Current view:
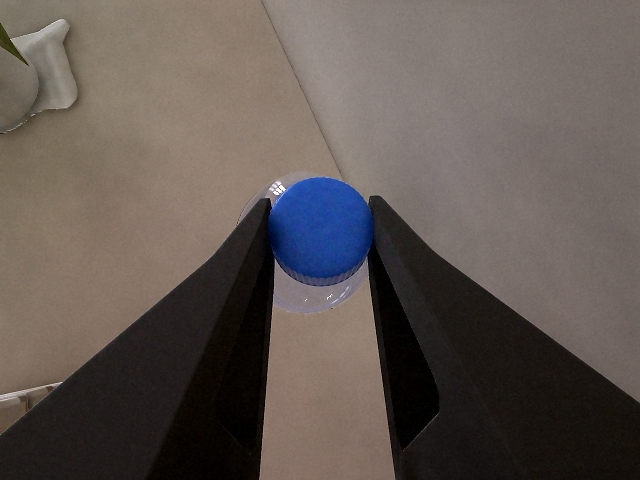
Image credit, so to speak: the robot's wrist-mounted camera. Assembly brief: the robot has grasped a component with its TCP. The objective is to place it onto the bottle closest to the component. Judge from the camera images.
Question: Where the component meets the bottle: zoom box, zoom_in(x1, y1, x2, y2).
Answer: zoom_in(240, 110, 530, 400)
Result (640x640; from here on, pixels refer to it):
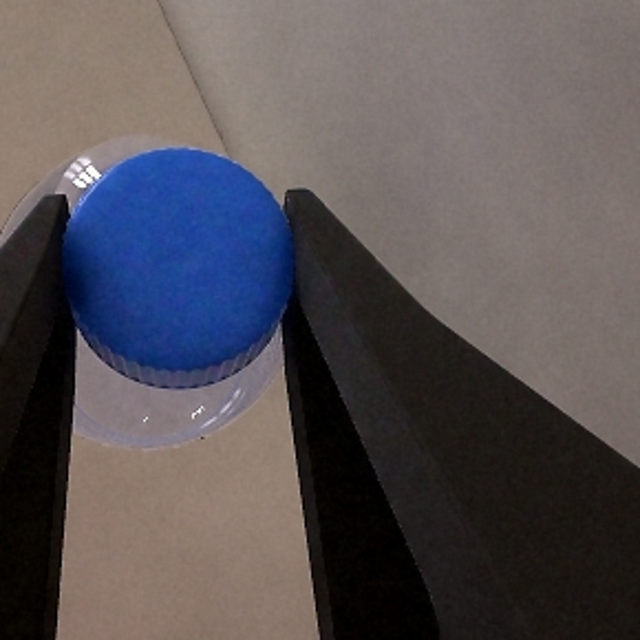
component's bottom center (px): (177, 281)
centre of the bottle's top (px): (138, 216)
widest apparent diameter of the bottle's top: 175 px
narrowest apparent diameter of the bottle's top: 165 px
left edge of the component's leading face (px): (68, 281)
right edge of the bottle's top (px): (226, 217)
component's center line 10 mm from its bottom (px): (178, 259)
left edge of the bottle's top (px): (50, 215)
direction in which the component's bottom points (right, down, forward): [-0.01, 0.27, 0.96]
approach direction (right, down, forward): [-0.02, 0.21, 0.98]
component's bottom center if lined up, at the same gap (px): (137, 203)
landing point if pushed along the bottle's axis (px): (176, 290)
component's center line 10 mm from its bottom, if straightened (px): (179, 264)

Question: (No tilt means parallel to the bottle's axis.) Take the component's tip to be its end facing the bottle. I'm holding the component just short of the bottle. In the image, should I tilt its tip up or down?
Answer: Up

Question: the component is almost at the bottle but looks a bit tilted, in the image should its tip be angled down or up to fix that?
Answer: its tip should be angled up.

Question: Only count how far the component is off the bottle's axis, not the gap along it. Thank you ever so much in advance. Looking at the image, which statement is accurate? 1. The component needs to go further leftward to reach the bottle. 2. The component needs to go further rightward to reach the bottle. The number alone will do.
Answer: 1

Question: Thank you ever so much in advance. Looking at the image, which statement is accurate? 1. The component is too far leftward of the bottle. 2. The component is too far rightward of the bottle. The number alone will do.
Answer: 2

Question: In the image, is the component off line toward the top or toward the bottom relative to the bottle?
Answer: Toward the bottom
